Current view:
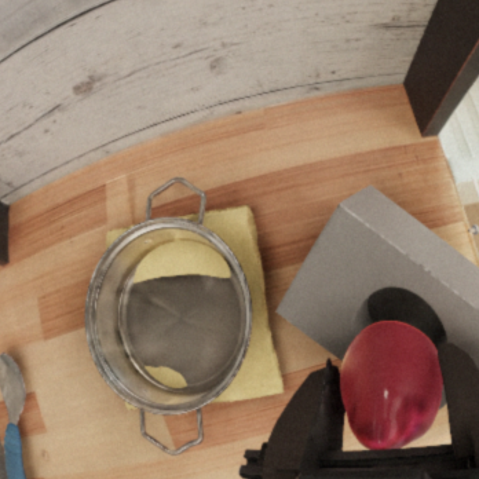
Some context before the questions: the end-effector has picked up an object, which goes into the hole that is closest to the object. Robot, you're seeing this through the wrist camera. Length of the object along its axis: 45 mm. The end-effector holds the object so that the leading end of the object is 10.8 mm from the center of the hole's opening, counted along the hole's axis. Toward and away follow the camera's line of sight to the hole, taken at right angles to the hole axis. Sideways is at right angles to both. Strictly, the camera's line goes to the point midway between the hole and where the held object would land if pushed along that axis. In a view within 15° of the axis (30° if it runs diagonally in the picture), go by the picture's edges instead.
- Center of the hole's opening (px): [397, 335]
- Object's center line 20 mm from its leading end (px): [390, 398]
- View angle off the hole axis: 36.3°
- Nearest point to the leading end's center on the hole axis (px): [391, 349]
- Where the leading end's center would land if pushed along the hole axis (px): [397, 347]
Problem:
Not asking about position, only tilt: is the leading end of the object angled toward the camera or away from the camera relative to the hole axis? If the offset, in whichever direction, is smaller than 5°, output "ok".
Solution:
ok
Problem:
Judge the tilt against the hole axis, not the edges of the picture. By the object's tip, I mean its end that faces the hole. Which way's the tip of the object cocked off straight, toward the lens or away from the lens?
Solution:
Toward
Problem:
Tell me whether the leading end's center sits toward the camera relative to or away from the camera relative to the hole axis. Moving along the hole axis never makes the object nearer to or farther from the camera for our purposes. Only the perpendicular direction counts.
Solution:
Away
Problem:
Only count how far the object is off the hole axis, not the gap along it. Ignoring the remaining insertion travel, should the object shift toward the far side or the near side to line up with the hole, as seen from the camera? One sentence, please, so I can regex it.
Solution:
It should shift toward the near side.
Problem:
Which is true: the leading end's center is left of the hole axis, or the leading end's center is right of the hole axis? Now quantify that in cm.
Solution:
0.22 cm right
